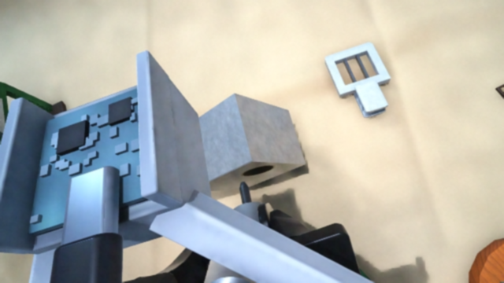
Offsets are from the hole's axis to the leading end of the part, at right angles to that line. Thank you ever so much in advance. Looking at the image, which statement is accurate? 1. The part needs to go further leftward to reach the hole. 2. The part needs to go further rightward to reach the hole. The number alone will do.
2

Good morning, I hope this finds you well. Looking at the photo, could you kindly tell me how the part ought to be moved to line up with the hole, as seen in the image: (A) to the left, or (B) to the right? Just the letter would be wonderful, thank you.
B

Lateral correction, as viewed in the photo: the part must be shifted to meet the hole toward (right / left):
Right

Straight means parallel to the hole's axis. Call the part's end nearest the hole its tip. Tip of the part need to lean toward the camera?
Yes

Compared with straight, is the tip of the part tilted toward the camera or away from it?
The tip is tilted 13° away from the camera.

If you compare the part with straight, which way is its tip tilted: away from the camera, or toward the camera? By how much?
Away from the camera, 13 degrees
